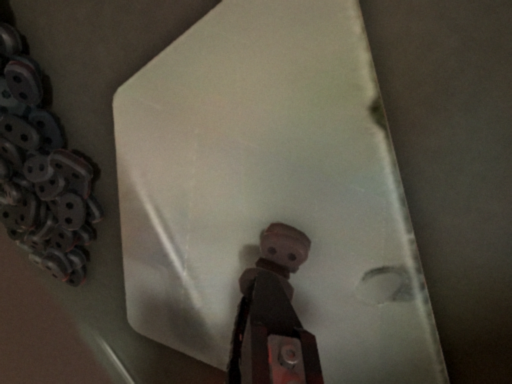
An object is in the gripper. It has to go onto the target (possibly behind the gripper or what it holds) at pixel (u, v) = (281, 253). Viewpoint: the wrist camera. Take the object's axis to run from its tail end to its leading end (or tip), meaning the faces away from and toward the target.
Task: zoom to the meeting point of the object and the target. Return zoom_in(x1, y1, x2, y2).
zoom_in(220, 210, 330, 320)
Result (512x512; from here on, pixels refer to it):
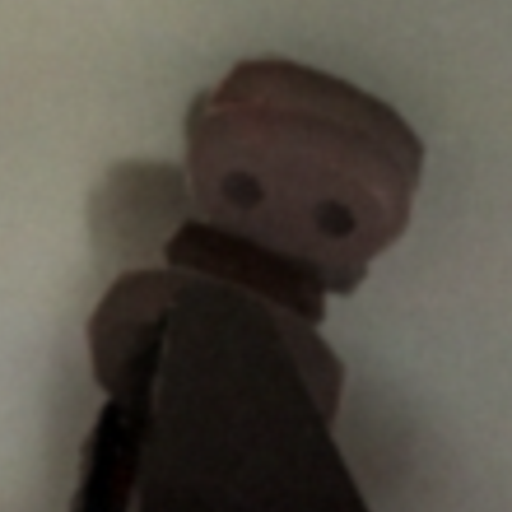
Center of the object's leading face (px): [225, 335]
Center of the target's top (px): [286, 203]
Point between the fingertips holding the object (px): [188, 338]
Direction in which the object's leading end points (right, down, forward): [0.29, -0.47, 0.83]

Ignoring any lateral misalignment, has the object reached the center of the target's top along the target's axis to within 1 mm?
No
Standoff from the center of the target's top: 18.6 mm
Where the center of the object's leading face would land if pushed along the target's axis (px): [288, 206]

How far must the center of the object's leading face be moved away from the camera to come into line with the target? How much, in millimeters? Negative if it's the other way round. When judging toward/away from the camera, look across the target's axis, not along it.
-0.1

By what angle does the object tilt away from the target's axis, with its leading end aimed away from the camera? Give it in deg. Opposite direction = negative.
1.2

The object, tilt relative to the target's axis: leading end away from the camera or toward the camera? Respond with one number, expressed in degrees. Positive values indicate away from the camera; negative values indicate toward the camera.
1.2
